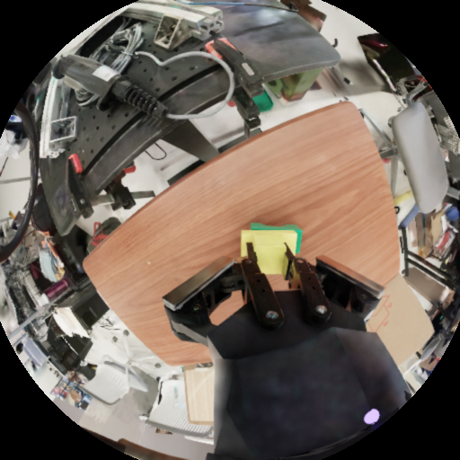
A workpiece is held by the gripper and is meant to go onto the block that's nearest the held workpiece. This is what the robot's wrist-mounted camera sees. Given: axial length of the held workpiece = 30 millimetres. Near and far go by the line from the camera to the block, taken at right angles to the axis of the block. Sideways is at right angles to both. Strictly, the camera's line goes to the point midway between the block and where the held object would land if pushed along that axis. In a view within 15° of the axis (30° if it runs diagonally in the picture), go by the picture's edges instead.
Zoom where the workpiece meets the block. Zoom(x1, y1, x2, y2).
zoom(210, 190, 320, 300)
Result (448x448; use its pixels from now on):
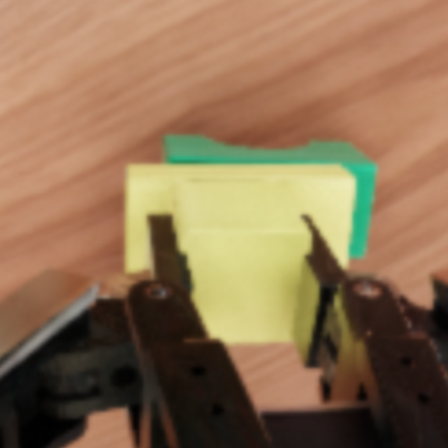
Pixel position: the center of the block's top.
(241, 230)
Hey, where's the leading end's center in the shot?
(222, 233)
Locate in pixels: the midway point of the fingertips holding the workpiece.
(225, 248)
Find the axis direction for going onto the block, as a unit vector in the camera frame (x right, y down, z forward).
[0.07, -0.25, 0.96]
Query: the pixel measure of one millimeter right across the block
3.8
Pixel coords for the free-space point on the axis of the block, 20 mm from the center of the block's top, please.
(254, 259)
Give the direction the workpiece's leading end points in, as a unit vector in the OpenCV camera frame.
[0.05, -0.33, 0.94]
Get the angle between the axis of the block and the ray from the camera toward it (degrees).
22 deg
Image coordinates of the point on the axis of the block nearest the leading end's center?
(243, 233)
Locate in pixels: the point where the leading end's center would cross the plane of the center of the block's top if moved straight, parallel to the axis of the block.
(221, 230)
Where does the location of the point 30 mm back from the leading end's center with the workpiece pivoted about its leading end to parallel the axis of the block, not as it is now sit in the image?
(238, 280)
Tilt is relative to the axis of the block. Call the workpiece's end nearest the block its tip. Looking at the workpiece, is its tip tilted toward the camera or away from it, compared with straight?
toward
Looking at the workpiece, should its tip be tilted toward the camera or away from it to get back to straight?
away
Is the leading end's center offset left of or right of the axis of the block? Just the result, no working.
left
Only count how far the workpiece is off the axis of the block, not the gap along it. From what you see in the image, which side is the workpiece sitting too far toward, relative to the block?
The left
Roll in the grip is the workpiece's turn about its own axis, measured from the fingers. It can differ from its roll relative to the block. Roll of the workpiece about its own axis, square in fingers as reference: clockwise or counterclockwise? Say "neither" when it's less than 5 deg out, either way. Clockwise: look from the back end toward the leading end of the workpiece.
neither
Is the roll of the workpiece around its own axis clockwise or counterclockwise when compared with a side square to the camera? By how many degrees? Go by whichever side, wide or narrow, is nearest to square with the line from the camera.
clockwise, 20 deg
